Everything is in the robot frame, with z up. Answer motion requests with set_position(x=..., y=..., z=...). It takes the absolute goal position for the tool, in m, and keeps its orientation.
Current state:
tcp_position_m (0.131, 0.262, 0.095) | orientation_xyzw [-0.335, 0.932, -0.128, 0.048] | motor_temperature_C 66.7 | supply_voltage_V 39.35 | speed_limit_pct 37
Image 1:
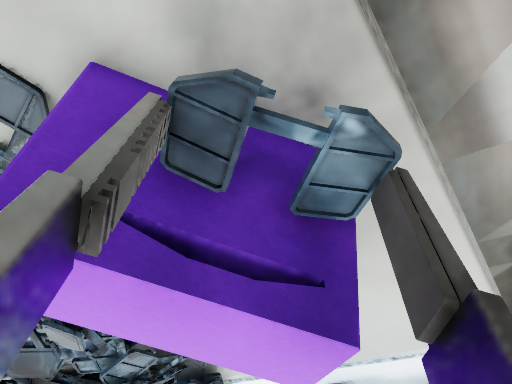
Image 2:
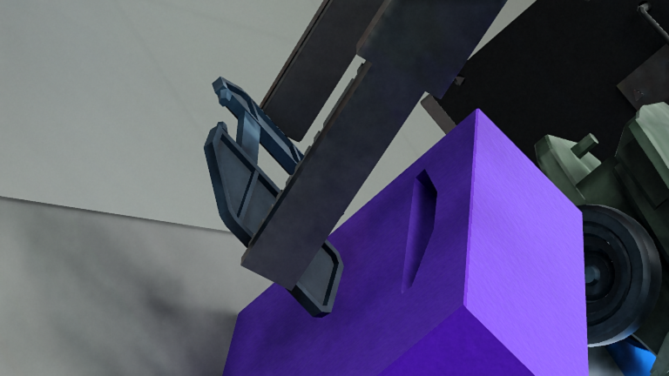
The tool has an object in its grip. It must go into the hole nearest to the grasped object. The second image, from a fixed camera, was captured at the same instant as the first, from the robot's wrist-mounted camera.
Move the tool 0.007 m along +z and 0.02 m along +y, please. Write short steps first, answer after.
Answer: Now at (0.131, 0.262, 0.095)
Move by (0.000, 0.020, 0.007)
x: 0.131 + 0.000 = 0.131
y: 0.262 + 0.020 = 0.282
z: 0.095 + 0.007 = 0.102
Answer: set_position(x=0.131, y=0.282, z=0.102)

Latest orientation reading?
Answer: [-0.335, 0.932, -0.128, 0.048]
